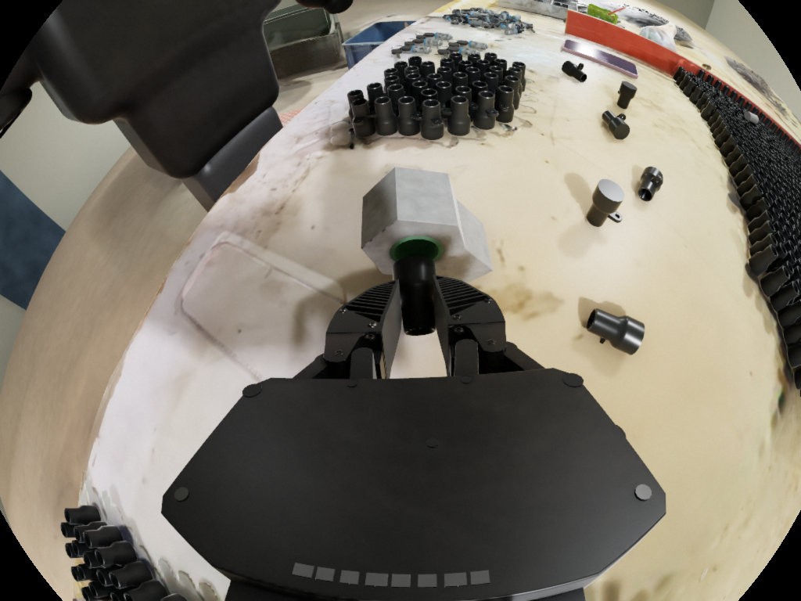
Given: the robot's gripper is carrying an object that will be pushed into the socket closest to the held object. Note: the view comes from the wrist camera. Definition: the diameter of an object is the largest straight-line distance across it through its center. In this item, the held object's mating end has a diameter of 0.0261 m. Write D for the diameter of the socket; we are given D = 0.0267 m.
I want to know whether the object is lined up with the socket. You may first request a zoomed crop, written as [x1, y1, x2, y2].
[340, 210, 480, 350]
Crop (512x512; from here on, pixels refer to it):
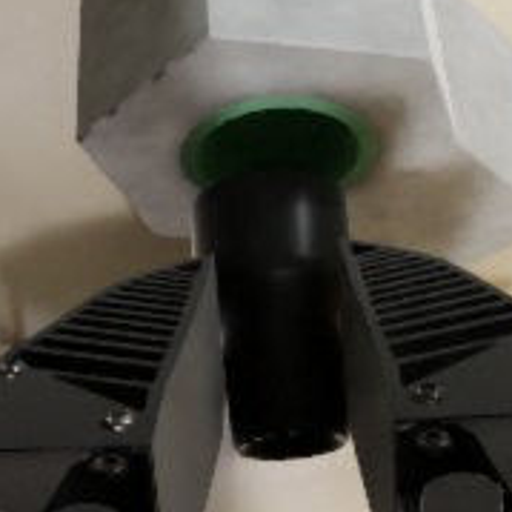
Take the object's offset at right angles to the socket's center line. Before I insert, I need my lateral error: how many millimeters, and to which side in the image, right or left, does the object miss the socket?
2.3 mm, left
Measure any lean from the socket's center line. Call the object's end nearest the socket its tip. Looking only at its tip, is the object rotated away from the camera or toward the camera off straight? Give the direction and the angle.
Toward the camera, 5°
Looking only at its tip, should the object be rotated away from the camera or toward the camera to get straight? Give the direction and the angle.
Away from the camera, 5°
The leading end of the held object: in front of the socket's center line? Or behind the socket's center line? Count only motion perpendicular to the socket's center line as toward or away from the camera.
behind
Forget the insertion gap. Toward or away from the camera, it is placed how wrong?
Too far away from the camera
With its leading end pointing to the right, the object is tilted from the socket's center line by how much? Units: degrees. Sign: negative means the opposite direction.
-1
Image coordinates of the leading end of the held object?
(268, 207)
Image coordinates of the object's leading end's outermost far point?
(271, 239)
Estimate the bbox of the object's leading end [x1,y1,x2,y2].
[190, 169, 347, 240]
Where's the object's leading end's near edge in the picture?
(265, 170)
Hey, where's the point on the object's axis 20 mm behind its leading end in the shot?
(279, 318)
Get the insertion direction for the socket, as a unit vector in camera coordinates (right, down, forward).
[-0.04, -0.91, 0.42]
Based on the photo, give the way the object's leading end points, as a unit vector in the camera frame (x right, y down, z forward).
[-0.07, -0.94, 0.34]
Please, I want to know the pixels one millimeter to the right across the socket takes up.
6.1
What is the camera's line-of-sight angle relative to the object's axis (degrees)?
64
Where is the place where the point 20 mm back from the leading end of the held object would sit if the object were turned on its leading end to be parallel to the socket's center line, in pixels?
(276, 314)
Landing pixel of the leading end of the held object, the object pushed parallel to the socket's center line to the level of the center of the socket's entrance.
(266, 175)
